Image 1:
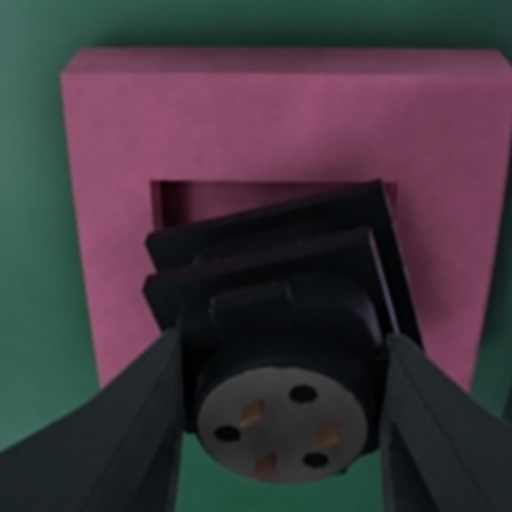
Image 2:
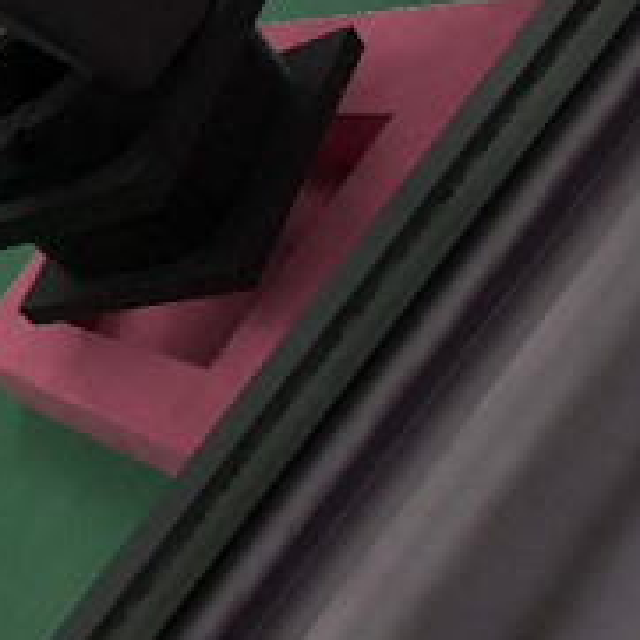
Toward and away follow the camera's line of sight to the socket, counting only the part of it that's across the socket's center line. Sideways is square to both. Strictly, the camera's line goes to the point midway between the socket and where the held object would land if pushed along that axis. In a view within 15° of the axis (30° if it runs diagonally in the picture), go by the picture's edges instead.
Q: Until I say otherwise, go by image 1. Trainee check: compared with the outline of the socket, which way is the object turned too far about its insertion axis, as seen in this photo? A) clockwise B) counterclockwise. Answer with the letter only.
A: B
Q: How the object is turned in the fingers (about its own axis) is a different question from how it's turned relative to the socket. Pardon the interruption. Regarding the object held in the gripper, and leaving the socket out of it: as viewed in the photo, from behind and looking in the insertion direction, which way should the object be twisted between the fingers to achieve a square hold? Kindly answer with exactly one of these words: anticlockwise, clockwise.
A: clockwise
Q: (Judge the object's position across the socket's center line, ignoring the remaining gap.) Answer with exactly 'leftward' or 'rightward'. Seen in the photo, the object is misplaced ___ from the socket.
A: rightward
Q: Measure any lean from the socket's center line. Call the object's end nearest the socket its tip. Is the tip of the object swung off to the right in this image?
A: Yes.
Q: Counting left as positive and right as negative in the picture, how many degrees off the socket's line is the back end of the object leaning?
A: 2°
